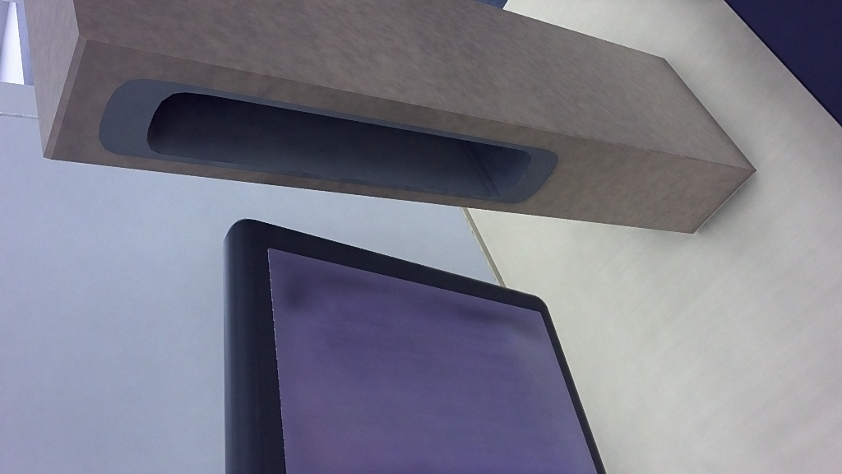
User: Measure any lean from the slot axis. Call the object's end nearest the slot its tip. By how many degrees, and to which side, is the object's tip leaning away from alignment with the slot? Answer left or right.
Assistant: 8.5 degrees, right
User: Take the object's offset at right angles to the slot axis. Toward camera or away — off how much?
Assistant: 30 mm away from the camera.
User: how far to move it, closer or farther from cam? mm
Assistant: closer, 30 mm
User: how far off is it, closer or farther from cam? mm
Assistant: farther, 30 mm
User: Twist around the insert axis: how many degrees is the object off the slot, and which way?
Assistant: 2.1°, clockwise
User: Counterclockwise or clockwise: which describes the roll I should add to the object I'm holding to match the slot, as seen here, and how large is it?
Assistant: Counterclockwise, 2.1°.
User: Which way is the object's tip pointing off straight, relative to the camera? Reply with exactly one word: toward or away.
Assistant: away
